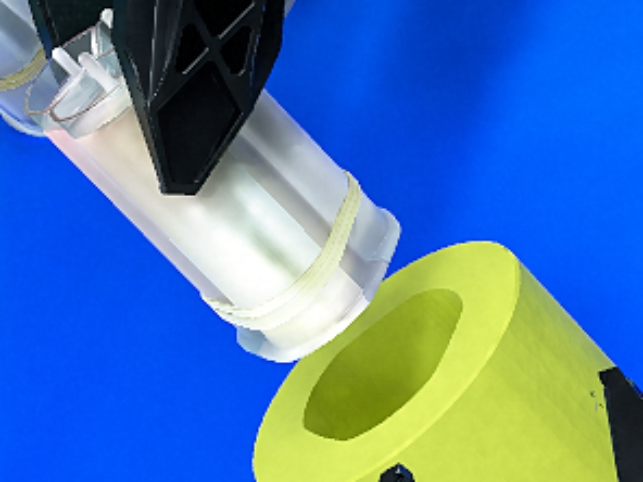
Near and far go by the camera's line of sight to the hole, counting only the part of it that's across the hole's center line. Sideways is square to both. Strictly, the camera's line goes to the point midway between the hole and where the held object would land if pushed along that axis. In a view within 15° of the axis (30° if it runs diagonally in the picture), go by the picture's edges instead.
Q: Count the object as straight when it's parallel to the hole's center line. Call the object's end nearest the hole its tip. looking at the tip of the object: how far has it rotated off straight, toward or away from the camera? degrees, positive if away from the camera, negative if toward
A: +4°
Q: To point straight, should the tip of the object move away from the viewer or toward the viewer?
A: toward
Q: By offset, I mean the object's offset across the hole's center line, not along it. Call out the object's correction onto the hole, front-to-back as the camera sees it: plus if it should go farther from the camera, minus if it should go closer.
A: -5.9 mm
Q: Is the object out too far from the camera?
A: Yes
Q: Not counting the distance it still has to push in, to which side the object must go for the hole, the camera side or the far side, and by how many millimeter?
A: To the camera side, 5.9 mm.
